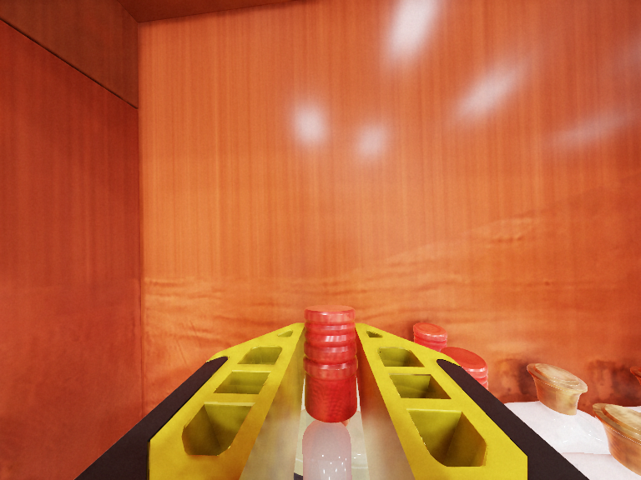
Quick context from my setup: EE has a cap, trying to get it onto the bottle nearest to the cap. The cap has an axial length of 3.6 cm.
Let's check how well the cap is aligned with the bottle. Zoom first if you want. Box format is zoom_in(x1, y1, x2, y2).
zoom_in(240, 240, 480, 480)
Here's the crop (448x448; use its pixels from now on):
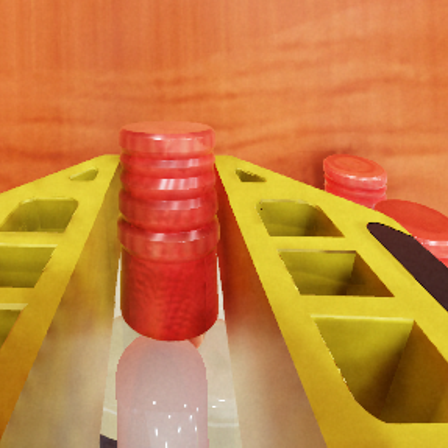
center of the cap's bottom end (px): (169, 307)
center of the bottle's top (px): (161, 372)
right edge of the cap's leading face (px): (218, 308)
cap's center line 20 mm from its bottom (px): (167, 204)
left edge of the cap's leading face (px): (120, 307)
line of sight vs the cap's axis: 61 degrees
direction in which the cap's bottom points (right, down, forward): [0.01, 0.98, -0.21]
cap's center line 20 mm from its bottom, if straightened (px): (166, 213)
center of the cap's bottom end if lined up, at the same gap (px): (159, 319)
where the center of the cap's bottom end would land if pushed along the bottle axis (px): (170, 359)
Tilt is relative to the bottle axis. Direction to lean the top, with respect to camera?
Toward the camera.
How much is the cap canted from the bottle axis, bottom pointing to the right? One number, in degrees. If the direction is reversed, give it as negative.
-1
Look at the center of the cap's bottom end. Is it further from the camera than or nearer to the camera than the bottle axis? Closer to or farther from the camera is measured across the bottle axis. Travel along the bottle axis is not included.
further
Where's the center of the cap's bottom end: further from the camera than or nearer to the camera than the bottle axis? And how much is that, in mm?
3 mm further
